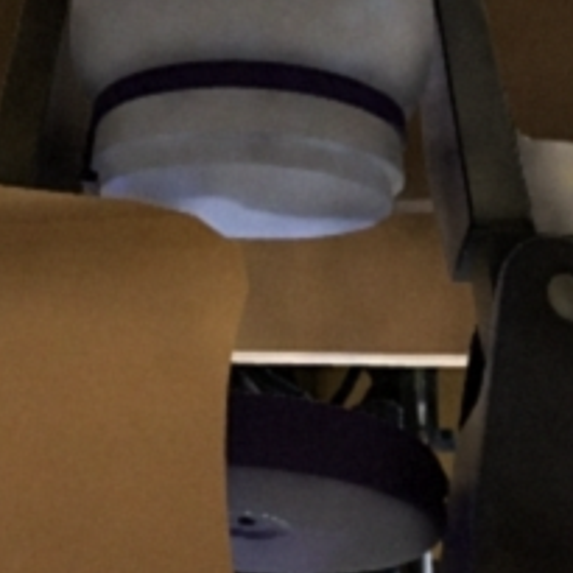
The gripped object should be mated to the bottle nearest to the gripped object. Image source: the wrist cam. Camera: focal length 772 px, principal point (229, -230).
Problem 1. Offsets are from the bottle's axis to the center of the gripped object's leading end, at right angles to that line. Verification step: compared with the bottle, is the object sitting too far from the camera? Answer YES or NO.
YES

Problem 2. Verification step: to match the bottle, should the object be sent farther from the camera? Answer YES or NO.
NO

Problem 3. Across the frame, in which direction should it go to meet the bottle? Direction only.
left

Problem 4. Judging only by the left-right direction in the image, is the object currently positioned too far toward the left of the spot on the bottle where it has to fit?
No

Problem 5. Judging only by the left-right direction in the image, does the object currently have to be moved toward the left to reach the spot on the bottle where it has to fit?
Yes

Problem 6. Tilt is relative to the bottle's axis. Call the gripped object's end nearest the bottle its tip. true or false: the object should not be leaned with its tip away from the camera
true

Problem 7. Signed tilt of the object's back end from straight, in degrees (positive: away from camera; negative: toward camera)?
-13°

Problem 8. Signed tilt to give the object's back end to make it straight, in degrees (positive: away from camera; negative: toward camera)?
+13°
